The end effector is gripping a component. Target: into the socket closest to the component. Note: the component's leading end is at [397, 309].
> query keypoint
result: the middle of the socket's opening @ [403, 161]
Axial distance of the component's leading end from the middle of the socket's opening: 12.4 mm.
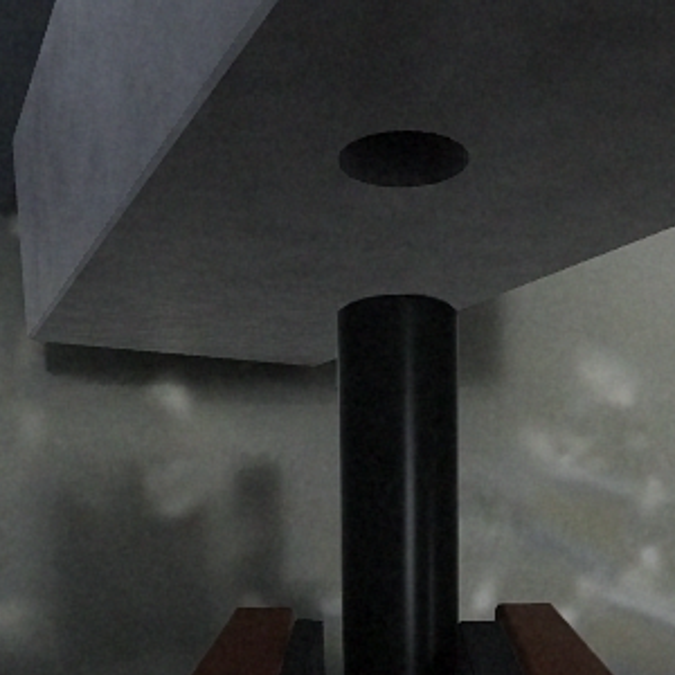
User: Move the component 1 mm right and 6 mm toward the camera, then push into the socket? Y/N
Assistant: No. That move goes the wrong way. Shift the component 1 mm right and 6 mm away from the camera. Then slide it straight in.
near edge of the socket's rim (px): [403, 130]
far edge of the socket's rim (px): [403, 187]
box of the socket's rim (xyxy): [337, 130, 469, 187]
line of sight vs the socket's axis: 68.3°
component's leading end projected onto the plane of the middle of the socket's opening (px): [394, 125]
